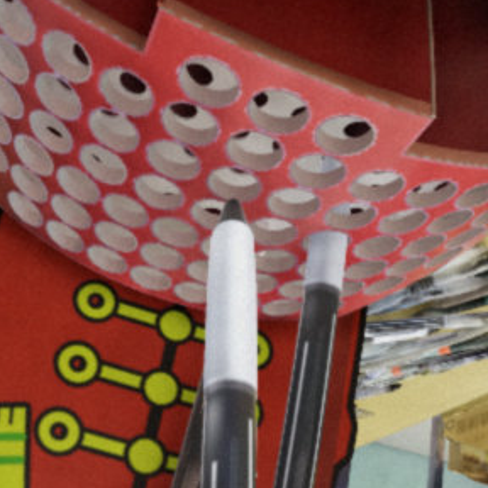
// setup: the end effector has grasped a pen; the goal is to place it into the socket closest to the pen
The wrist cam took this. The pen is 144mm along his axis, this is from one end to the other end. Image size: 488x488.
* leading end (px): (232, 201)
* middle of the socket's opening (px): (233, 184)
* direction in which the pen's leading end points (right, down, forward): [0.04, -0.74, 0.67]
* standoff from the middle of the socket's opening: 3.1 mm
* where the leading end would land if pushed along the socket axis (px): (234, 192)
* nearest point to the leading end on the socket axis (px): (231, 194)

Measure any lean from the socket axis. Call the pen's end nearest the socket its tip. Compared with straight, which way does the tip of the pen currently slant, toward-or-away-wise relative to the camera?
Away from the camera

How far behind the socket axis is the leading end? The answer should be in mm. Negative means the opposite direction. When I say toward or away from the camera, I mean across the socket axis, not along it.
3.0

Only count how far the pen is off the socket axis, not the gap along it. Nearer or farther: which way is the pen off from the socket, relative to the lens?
Farther

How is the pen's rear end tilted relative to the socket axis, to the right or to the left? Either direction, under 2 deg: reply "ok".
right

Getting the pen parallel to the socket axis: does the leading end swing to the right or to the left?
right
